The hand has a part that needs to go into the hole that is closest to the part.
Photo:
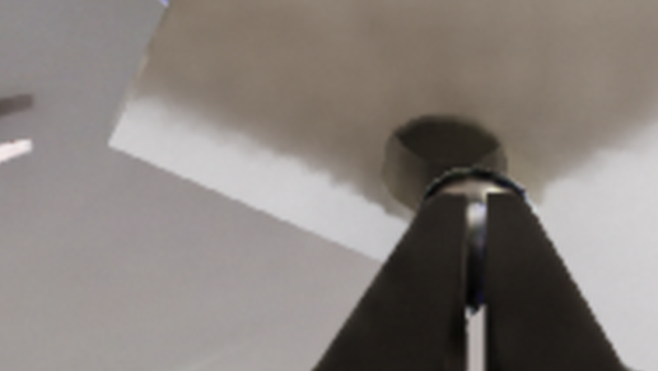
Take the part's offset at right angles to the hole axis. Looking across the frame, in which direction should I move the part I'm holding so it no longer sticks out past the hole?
To the left.
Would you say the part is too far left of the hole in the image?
No
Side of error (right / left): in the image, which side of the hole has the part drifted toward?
Right
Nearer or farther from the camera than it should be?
farther
